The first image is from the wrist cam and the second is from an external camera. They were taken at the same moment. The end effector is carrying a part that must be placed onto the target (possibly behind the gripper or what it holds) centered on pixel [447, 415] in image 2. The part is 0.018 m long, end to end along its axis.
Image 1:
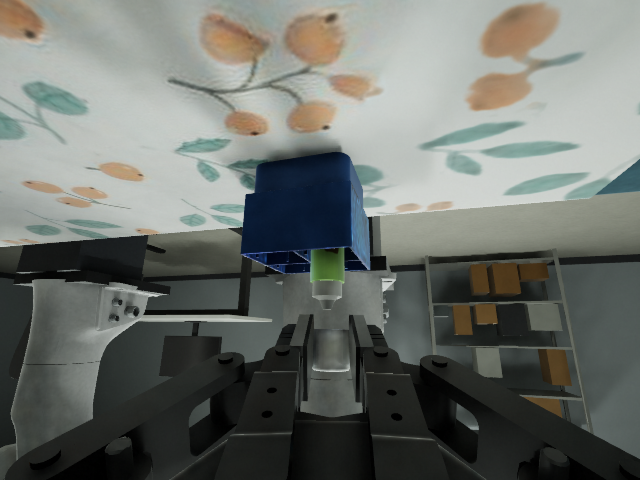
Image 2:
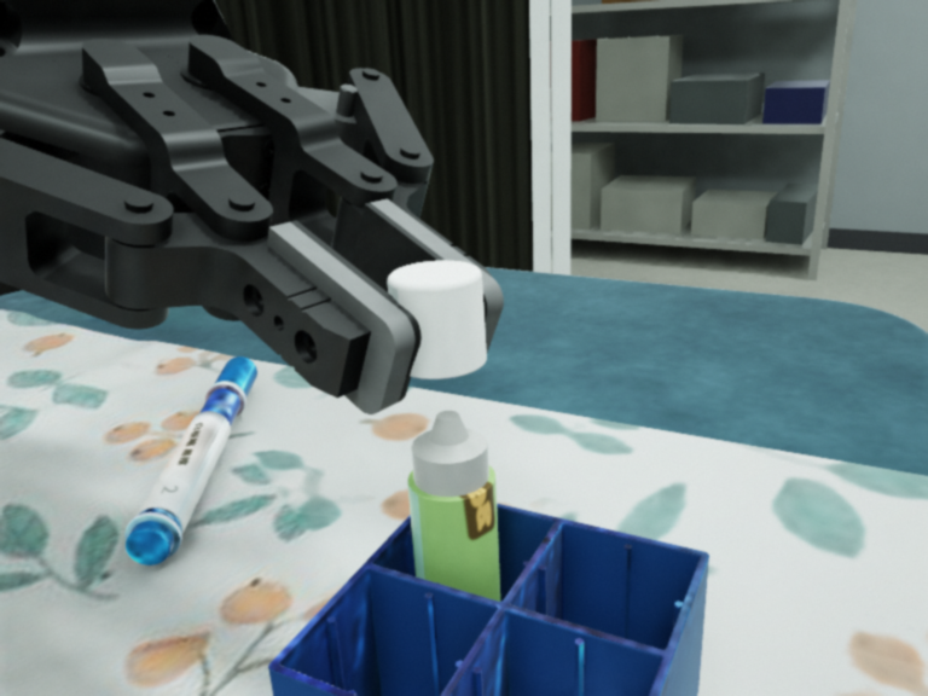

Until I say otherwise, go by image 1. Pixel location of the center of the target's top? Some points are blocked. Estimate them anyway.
(327,309)

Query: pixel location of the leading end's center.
(331,329)

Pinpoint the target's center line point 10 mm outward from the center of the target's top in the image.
(326,330)

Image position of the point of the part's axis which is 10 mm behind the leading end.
(331,351)

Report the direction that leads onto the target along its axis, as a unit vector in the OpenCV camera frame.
[0.01, -0.96, 0.28]

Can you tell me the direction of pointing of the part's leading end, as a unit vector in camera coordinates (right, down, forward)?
[0.01, -0.95, 0.30]

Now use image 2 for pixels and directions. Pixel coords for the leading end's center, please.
(441,362)

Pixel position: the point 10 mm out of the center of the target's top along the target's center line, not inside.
(444,368)

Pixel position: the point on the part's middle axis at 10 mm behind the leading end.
(437,313)

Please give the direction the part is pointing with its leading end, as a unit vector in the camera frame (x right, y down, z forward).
[0.06, 0.93, 0.35]

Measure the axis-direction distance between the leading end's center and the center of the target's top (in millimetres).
9.9

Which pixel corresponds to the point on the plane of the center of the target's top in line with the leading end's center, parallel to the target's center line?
(444,407)

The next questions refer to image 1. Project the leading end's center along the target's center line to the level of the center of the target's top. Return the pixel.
(331,309)

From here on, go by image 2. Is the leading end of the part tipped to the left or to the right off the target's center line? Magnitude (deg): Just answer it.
1° right

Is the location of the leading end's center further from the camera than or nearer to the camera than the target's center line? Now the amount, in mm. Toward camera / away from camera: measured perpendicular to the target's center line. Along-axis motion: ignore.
3.6 mm further

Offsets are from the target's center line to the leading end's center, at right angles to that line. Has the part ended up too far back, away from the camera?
Yes

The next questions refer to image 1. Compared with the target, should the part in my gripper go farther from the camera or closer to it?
It should go farther from the camera.

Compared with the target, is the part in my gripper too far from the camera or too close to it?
It's too close to the camera.
